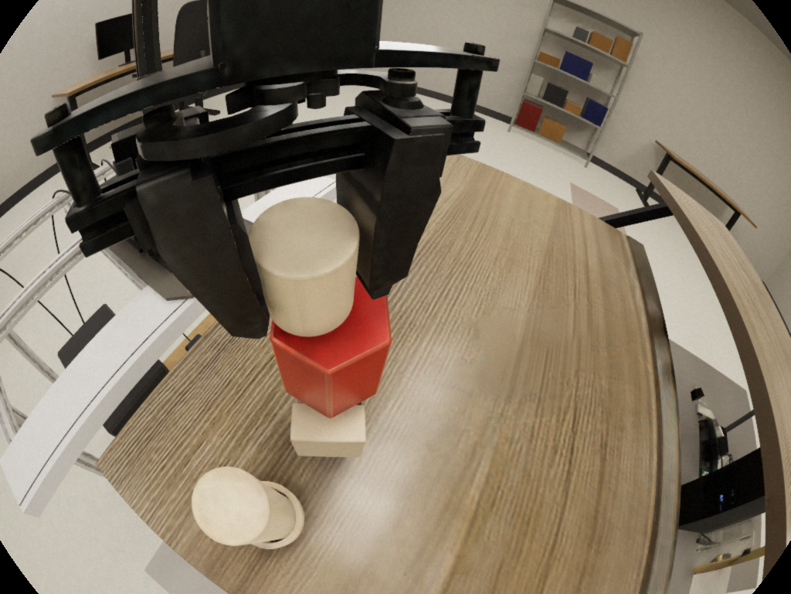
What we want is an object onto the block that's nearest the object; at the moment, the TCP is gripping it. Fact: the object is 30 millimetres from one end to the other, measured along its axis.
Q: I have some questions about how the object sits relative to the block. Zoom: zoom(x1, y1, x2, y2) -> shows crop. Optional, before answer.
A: zoom(160, 130, 420, 390)
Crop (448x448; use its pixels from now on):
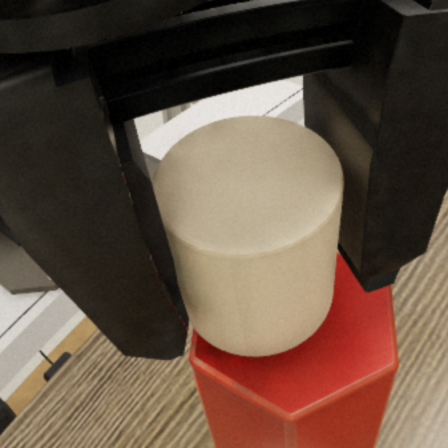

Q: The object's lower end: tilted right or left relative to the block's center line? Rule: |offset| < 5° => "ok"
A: ok

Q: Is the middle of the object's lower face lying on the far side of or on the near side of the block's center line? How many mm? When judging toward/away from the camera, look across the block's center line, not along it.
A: Far side, 3.7 mm

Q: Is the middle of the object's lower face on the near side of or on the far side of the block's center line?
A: Far side

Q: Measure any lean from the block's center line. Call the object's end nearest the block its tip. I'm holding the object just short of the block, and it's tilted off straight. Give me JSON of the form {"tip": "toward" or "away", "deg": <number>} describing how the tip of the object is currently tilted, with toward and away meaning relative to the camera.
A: {"tip": "away", "deg": 7}

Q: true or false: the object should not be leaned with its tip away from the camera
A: true
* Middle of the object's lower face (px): (257, 289)
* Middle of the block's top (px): (293, 313)
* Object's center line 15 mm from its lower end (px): (252, 239)
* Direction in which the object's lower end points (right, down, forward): [-0.16, 0.55, 0.82]
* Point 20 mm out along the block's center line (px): (295, 236)
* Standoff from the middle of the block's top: 2.9 mm
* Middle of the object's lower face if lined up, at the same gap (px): (293, 304)
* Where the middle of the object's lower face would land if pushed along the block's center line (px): (258, 299)
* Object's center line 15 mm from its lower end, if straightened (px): (254, 230)
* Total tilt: 8°
